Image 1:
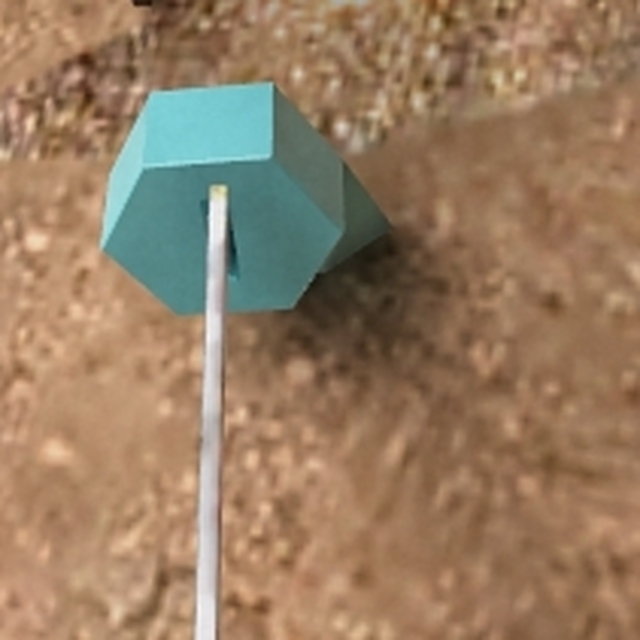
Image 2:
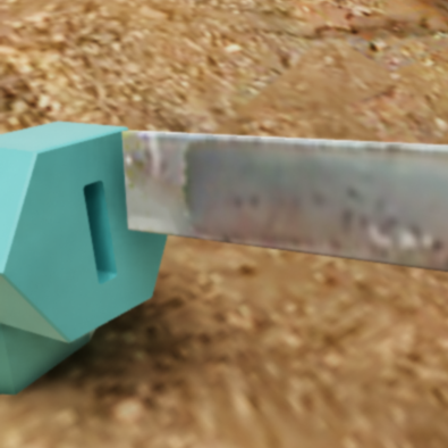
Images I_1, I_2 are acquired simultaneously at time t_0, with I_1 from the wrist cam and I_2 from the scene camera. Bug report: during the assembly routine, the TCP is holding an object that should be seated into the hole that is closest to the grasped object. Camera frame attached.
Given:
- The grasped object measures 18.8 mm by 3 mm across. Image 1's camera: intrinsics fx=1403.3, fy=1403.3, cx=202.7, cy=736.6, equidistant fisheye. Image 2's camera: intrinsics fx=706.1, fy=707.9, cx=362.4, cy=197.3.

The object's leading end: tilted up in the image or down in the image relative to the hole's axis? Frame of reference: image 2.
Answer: Down

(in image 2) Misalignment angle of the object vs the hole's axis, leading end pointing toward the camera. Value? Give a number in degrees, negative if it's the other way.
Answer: 0

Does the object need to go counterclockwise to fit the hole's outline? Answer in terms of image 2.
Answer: Yes

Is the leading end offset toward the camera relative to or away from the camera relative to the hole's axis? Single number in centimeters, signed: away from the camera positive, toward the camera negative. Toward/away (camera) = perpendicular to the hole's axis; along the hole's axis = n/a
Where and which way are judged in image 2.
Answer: -0.33

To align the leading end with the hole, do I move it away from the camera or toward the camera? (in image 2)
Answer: Away

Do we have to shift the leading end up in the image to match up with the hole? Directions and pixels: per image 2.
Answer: No
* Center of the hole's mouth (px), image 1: [221, 241]
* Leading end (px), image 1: [219, 227]
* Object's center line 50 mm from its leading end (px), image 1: [212, 452]
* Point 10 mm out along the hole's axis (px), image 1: [219, 280]
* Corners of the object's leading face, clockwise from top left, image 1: [209, 184], [228, 184], [227, 267], [210, 267]
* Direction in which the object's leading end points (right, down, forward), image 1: [0.03, -0.88, 0.47]
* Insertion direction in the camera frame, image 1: [0.04, -0.90, 0.44]
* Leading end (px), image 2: [129, 180]
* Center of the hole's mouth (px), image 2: [100, 232]
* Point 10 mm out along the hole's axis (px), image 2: [137, 239]
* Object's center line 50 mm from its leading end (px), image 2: [363, 201]
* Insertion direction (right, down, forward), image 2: [-0.88, -0.11, 0.46]
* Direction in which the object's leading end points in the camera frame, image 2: [-0.89, -0.08, 0.45]
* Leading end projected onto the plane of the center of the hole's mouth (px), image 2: [97, 176]
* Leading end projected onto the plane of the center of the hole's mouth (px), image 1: [220, 194]
